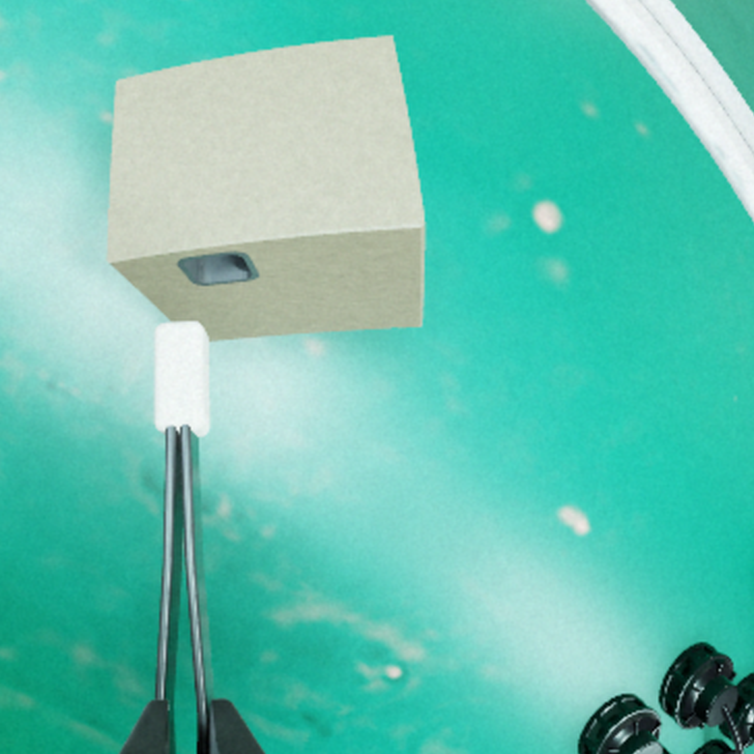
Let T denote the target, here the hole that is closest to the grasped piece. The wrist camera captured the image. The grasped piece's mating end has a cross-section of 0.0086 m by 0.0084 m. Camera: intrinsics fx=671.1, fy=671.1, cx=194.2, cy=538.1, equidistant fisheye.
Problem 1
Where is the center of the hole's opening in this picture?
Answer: [219, 269]
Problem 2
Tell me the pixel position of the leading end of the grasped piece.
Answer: [182, 327]
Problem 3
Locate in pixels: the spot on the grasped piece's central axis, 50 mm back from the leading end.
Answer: [184, 621]
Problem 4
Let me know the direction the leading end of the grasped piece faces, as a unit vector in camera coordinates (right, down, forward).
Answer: [-0.01, -1.00, 0.02]
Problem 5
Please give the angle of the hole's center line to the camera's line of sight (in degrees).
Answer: 65°
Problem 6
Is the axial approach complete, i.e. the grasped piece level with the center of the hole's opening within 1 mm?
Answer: No
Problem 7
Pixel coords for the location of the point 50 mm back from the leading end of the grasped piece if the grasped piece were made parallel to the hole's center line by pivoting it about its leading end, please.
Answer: [182, 621]
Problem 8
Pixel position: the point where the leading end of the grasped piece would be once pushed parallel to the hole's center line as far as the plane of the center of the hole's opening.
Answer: [182, 268]
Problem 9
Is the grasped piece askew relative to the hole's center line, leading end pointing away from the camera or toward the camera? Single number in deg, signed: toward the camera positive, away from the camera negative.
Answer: 1
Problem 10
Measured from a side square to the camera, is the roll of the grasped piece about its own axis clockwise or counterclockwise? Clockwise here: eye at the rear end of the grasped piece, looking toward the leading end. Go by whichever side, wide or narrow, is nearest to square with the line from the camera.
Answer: Counterclockwise
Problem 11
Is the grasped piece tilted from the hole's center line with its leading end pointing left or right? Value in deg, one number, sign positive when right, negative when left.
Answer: 0
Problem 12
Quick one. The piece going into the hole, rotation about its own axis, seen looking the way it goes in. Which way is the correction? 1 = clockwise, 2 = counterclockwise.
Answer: 2
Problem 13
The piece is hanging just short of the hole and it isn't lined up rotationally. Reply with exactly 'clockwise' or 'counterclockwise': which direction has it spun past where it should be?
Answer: clockwise
